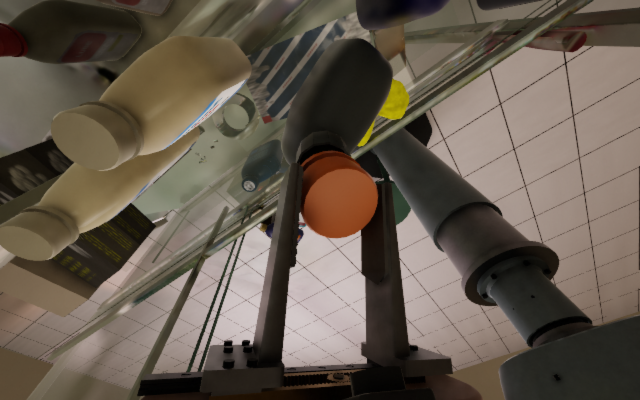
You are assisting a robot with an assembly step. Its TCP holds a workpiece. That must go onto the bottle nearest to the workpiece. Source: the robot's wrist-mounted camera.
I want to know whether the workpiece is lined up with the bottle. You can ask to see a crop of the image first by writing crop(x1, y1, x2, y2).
crop(270, 110, 410, 250)
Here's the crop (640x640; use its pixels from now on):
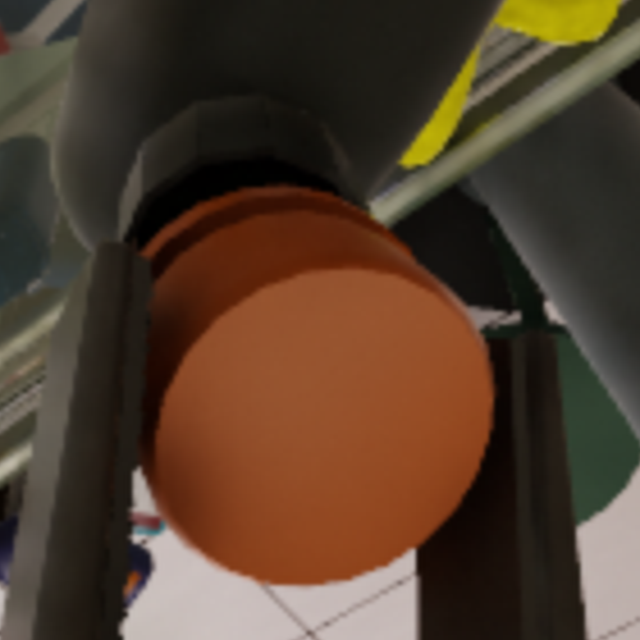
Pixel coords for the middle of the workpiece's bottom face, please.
(267, 351)
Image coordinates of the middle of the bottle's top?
(249, 275)
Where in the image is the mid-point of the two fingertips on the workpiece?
(300, 334)
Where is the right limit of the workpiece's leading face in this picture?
(424, 315)
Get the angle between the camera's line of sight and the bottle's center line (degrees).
25.8°
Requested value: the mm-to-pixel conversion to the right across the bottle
6.7
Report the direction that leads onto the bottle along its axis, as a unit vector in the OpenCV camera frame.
[-0.05, -0.54, 0.84]
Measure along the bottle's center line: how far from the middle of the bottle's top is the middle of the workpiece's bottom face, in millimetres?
17.3 mm
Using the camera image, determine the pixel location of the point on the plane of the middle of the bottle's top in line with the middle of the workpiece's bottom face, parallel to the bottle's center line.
(259, 294)
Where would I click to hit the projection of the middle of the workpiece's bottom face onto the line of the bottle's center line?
(257, 331)
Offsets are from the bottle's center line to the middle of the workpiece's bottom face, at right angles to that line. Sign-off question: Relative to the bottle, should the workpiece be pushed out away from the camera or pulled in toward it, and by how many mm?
In toward the camera, 3.4 mm
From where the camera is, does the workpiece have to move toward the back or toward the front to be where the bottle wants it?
front
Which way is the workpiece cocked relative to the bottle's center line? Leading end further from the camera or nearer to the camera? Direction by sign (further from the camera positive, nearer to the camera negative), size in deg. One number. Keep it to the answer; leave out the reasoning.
+6.8
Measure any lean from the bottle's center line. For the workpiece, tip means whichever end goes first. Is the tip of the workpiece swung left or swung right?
It's swung left.
